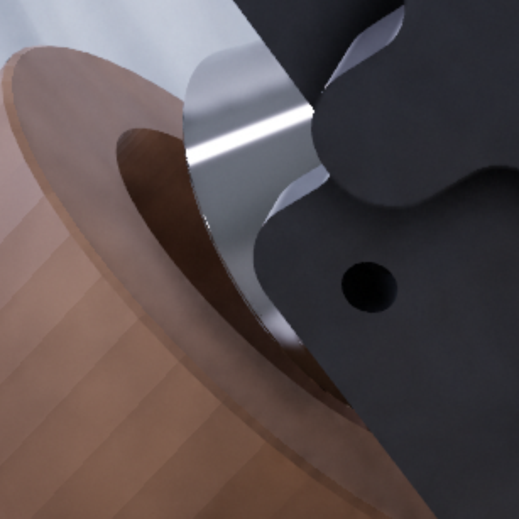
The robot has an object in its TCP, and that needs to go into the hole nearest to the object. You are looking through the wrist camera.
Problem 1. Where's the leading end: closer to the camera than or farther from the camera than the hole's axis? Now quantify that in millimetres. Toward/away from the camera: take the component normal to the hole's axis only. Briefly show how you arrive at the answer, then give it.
Leading end at (318, 229), hole at (284, 279)
Gap along the axis ≈ 8.6 mm
Pushed straight in, it lands at (266, 283)
Its miss has a component of 15.6 px closer to the camera
Scale that way ≈ 2.46 px/mm
Offset = 15.6 / 2.46 = 6.3 mm
Answer: Closer, 6.3 mm
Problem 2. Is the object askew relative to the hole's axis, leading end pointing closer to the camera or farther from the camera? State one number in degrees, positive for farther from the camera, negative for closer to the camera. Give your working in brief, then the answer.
If it were straight, the object would be seen about 77° from end-on
It's seen about 64° from end-on
Its back end leans 77 - 64 = 13° closer to the camera, so its leading end points farther from the camera
Answer: 13
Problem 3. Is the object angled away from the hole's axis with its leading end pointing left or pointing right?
Left
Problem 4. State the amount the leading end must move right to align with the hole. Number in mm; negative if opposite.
1.1
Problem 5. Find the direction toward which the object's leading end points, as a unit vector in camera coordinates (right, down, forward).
[-0.79, 0.51, 0.33]
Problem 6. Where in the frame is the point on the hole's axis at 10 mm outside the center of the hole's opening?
(342, 217)
